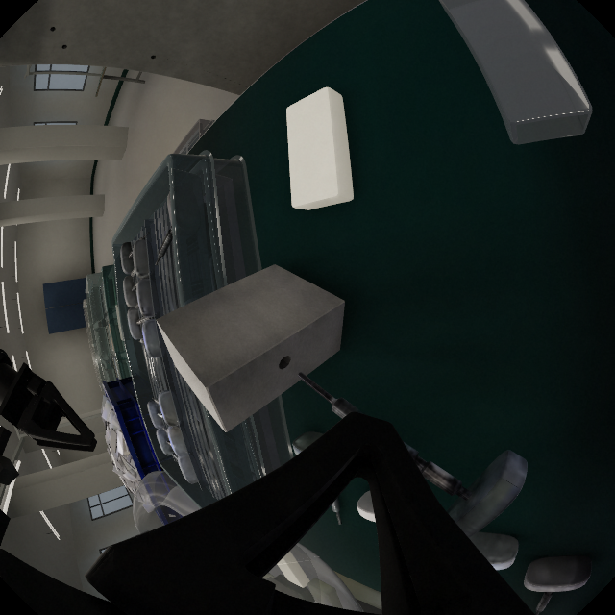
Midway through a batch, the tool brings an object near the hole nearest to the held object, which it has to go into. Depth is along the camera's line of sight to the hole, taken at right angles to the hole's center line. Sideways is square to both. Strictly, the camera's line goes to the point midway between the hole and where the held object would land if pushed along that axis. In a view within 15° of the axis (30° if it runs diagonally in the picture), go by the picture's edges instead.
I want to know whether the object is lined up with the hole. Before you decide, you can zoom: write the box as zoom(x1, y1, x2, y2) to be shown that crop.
zoom(260, 310, 390, 440)
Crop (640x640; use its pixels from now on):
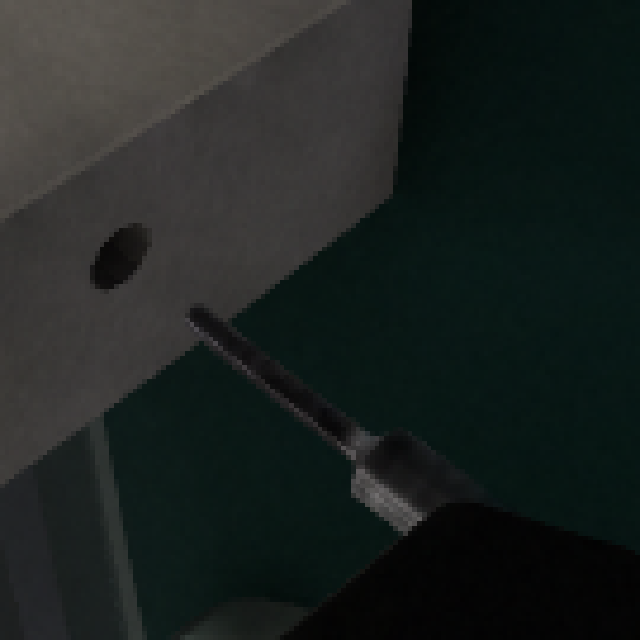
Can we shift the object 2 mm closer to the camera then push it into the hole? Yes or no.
No. That move goes the wrong way. Move the object 2 mm farther from the camera. Then slide it straight in.
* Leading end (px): [190, 313]
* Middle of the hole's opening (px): [120, 256]
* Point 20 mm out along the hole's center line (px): [302, 399]
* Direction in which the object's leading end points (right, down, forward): [-0.69, -0.43, 0.58]
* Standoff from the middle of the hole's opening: 9 mm
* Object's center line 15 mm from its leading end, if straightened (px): [338, 427]
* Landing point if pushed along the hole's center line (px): [108, 247]
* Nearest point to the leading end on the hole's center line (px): [202, 321]
